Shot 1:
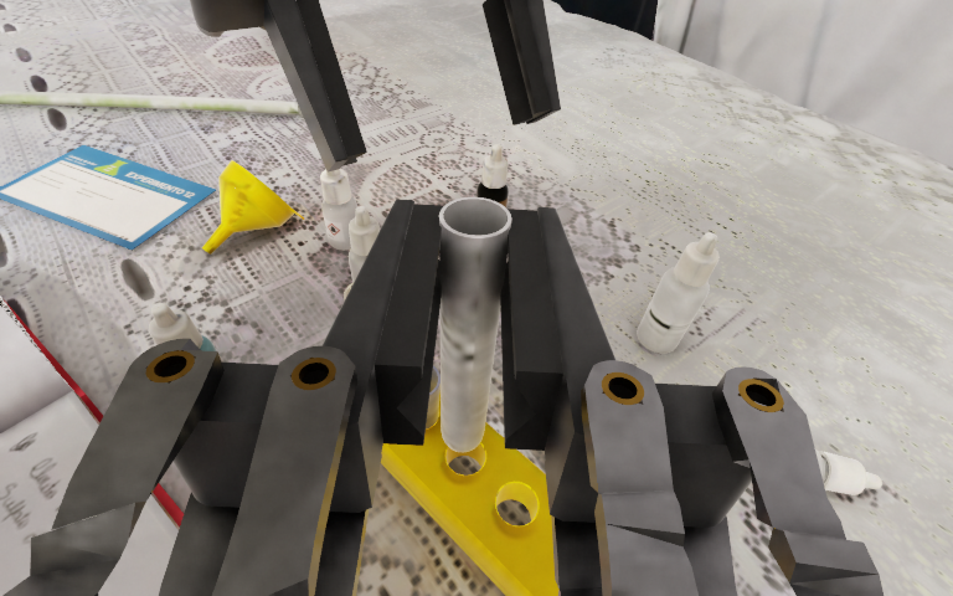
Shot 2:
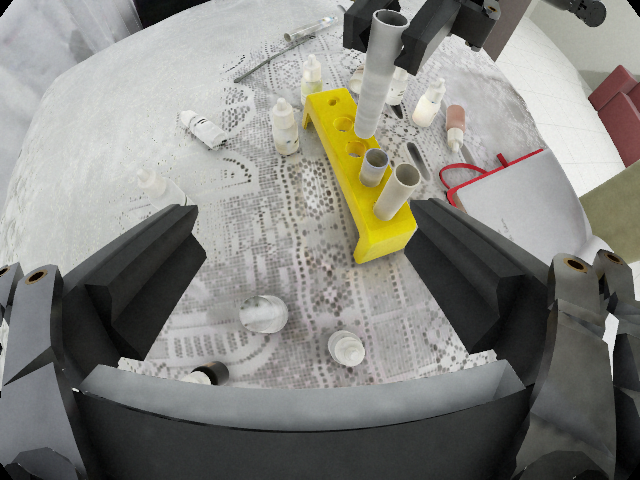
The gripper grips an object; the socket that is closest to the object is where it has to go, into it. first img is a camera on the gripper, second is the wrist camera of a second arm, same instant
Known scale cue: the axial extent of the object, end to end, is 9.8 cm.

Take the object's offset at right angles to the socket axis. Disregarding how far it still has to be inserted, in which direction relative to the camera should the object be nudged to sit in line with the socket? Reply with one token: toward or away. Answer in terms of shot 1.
away
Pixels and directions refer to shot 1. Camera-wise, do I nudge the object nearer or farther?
farther
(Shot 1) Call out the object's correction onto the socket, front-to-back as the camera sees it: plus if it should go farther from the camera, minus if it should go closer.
+2.6 mm
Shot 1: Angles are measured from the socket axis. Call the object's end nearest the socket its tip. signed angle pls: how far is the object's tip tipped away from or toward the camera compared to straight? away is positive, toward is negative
-4°
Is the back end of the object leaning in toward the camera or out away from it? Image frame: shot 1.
away
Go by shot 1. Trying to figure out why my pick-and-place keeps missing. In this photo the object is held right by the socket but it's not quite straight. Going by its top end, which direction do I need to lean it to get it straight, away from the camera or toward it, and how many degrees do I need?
Toward the camera, 4°
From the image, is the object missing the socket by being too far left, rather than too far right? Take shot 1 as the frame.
Yes
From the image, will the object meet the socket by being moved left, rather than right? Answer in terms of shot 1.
No
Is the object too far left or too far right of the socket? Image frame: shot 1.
left
